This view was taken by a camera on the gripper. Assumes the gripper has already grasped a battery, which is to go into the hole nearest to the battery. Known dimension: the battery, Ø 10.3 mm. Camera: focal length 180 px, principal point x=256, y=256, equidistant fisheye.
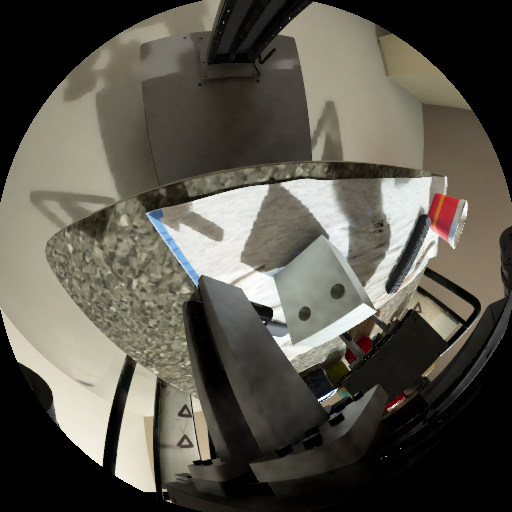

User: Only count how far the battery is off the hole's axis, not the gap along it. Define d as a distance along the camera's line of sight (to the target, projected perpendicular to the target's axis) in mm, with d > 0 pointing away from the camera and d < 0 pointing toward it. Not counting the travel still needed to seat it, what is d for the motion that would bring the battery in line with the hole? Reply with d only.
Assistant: -5

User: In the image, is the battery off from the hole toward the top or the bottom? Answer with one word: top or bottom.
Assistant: bottom

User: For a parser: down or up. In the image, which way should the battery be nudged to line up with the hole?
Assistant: up
